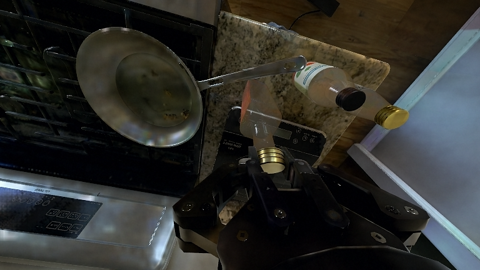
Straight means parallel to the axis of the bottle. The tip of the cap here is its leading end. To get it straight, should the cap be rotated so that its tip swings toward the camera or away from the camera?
Away from the camera

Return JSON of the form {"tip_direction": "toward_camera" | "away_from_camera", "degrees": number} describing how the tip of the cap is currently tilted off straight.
{"tip_direction": "toward_camera", "degrees": 21}

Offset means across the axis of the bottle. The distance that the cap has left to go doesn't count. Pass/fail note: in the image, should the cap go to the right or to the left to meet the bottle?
To the left

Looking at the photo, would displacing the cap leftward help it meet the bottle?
Yes

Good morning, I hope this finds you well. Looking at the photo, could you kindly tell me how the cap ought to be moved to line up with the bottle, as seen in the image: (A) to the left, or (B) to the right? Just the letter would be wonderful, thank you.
A
